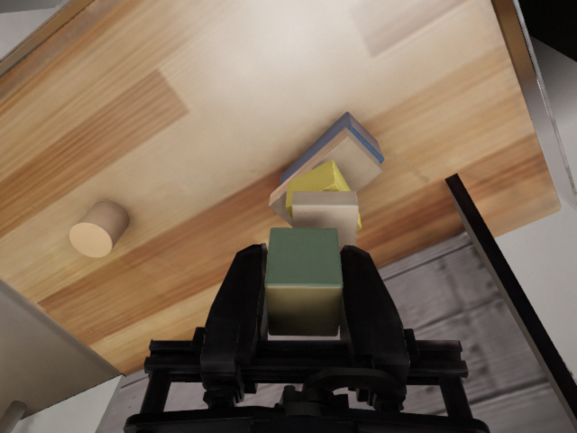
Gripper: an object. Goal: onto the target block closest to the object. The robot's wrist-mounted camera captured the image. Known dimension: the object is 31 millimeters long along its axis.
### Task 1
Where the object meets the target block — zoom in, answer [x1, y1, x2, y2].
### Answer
[220, 120, 430, 330]
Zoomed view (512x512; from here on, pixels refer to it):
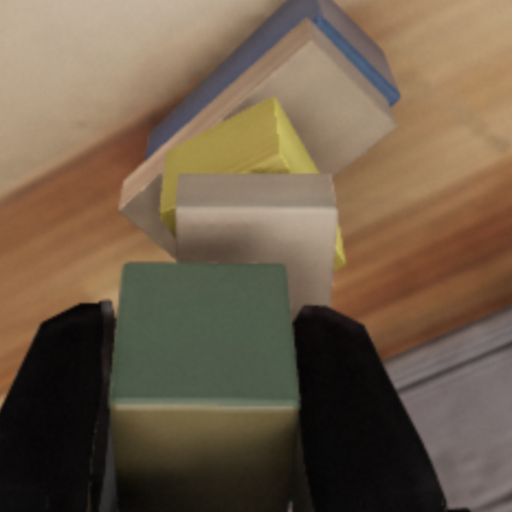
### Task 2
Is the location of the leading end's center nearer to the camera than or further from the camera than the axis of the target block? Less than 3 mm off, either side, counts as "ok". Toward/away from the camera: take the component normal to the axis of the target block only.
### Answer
ok
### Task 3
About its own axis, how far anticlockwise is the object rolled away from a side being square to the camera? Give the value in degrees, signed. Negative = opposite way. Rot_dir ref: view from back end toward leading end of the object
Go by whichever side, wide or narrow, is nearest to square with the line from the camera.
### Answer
0
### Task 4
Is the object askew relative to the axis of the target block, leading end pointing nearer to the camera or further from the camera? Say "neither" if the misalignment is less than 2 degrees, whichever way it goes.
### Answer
nearer
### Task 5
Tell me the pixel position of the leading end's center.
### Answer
(203, 324)
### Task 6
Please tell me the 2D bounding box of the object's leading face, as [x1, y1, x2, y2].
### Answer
[121, 258, 287, 383]
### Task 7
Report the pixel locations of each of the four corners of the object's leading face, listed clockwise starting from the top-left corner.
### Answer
(121, 258), (287, 259), (277, 383), (128, 381)
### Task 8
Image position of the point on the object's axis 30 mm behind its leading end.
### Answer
(203, 467)
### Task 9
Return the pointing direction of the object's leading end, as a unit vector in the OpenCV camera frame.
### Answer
[0.03, -0.64, 0.77]
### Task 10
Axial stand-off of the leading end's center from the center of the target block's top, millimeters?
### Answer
14 mm
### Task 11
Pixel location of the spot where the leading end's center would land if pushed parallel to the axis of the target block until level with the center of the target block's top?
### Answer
(204, 279)
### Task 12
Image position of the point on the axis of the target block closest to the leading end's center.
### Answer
(257, 323)
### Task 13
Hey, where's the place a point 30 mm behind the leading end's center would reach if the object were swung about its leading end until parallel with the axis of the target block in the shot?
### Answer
(200, 446)
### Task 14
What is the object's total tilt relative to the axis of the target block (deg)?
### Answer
9 degrees
